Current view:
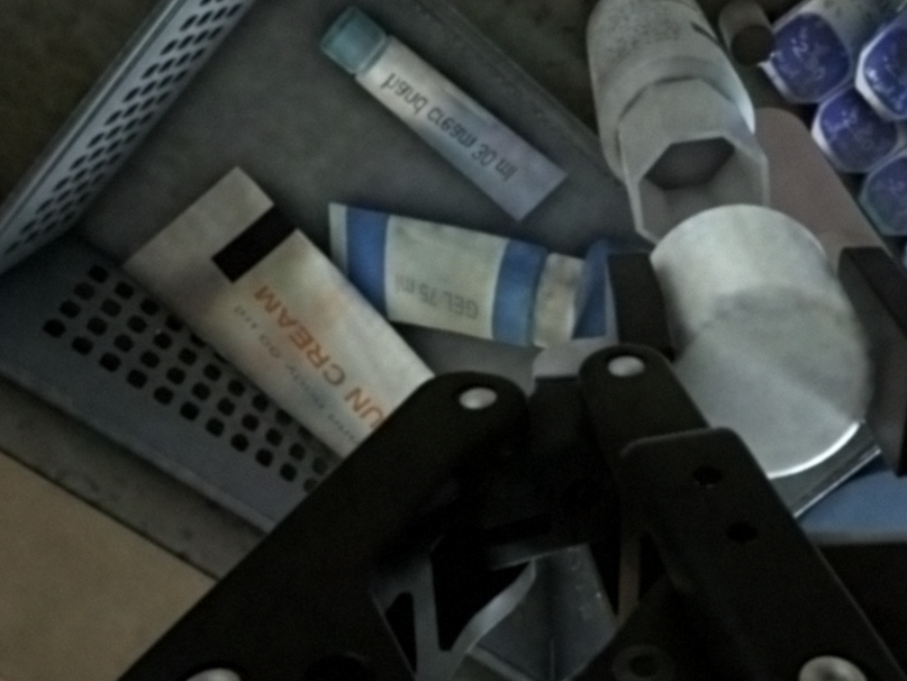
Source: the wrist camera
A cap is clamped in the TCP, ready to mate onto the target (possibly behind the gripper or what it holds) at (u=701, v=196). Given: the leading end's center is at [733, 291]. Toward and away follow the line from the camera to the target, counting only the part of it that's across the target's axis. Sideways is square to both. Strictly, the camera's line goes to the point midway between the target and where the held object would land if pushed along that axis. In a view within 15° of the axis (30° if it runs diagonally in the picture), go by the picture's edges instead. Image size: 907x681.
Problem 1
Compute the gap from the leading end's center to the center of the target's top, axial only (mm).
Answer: 25 mm
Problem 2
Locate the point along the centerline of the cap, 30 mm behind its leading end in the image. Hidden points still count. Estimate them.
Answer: [764, 375]
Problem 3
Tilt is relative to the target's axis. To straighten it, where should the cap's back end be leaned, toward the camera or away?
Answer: It should be leaned away from the camera.
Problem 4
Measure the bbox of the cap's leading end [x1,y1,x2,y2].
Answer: [638, 202, 828, 373]
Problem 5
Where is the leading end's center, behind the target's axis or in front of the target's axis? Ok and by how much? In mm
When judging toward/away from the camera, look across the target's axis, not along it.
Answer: behind, 8 mm
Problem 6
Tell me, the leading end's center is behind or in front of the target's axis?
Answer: behind
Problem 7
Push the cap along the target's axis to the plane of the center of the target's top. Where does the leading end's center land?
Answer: [711, 230]
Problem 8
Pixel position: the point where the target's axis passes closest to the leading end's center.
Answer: [722, 254]
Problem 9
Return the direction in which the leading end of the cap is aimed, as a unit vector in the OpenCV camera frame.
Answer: [-0.04, -0.39, 0.92]
